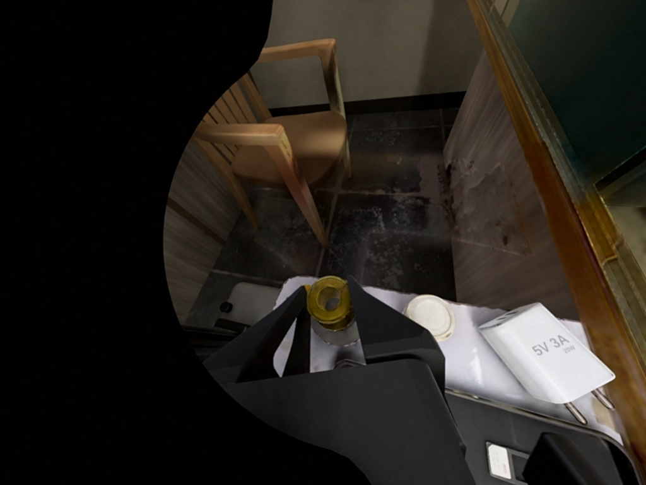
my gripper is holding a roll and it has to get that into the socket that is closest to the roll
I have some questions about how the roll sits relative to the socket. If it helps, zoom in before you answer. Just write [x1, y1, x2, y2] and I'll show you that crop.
[280, 270, 380, 370]
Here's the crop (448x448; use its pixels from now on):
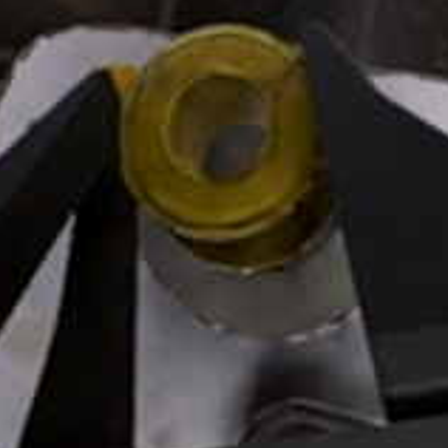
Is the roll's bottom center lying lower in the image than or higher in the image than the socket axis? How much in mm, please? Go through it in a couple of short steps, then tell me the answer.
Bottom at (244, 167), socket at (264, 179)
Gap along the axis ≈ 27.1 mm
Pushed straight in, it lands at (263, 194)
Its miss has a component of 15.4 px toward the bottom of the picture
Scale that way ≈ 5.48 px/mm
Offset = 15.4 / 5.48 = 2.8 mm
So: Lower, 2.8 mm
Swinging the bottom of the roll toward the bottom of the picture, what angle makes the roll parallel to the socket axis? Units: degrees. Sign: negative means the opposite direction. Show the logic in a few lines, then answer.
Bottom at (244, 167)
20 mm back along its center line: (216, 124)
If it were straight, that would be at (226, 140)
The difference has a component of 16.9 px toward the top of the picture
At about 7.03 px/mm, that's 16.9 / 7.03 = 2.4 mm
Its top leans asin(2.4 / 20) = 7° that way, so its bottom points toward the bottom of the picture
So: -7
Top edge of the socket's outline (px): (261, 94)
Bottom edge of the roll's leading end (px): (245, 272)
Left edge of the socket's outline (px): (180, 181)
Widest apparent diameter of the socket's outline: 178 px
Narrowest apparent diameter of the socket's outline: 167 px
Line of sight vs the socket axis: 12°
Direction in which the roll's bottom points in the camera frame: [0.25, 0.58, 0.78]
